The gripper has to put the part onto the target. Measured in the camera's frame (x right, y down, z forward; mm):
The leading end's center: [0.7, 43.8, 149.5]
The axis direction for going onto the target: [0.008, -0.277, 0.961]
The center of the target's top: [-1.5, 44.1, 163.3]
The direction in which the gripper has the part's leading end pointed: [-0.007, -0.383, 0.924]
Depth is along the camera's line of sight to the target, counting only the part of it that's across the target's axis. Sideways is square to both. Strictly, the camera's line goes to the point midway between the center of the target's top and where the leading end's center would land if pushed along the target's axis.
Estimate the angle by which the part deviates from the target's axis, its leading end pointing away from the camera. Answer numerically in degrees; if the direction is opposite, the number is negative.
-6
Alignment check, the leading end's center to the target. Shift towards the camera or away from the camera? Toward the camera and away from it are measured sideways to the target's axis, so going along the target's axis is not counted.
Away
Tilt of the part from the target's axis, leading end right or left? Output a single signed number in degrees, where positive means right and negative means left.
-1
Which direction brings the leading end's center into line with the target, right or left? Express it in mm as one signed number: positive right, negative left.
-2.2
